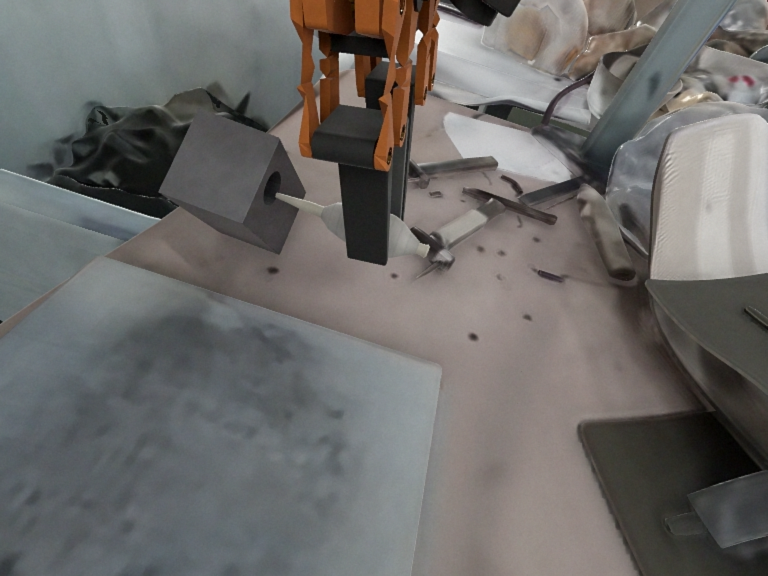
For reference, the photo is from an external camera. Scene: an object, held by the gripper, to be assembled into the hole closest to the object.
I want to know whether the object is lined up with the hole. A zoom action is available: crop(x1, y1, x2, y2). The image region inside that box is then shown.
crop(220, 120, 350, 250)
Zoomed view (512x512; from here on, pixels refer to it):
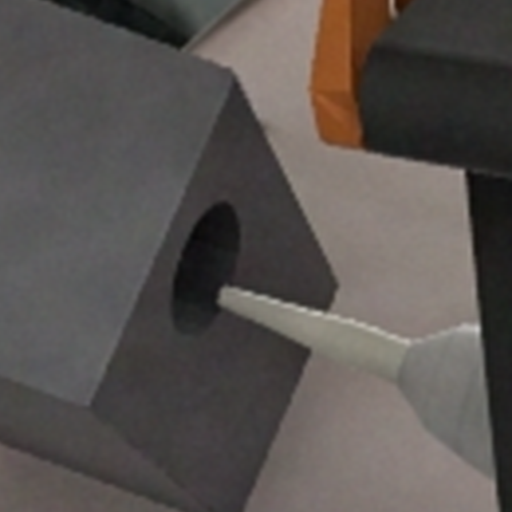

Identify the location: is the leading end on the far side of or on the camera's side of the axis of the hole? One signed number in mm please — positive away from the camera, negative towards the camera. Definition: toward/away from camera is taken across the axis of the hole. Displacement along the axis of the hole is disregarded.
+2.0

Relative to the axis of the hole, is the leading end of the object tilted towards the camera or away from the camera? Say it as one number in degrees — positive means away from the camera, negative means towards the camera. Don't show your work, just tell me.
0

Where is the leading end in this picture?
[223, 295]

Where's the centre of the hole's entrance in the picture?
[206, 272]

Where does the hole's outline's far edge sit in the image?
[232, 282]

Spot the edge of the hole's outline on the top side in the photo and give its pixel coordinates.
[228, 202]

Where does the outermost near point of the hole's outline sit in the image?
[178, 261]

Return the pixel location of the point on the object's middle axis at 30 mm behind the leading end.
[420, 369]

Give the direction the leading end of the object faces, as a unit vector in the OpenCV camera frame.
[-0.93, -0.35, 0.02]

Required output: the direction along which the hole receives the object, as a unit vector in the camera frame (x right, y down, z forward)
[-0.94, -0.35, 0.03]

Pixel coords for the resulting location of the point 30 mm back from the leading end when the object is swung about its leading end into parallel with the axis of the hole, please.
[420, 368]

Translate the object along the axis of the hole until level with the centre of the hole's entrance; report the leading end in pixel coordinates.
[207, 289]
